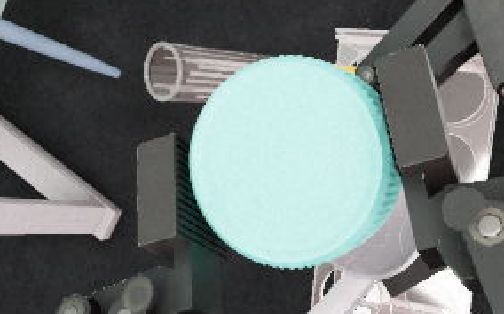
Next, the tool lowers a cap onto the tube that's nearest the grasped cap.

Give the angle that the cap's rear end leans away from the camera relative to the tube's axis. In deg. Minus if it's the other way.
-4.3
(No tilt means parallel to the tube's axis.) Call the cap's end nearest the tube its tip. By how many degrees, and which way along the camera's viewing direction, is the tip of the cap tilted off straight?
4.3° away from the camera
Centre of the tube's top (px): (366, 219)
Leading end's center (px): (307, 162)
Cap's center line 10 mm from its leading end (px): (289, 162)
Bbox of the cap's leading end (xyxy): [219, 64, 404, 258]
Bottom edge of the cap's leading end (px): (332, 256)
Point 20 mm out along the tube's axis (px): (341, 232)
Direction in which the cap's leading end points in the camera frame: [0.27, -0.04, 0.96]
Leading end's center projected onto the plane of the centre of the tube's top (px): (355, 158)
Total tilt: 4.3°
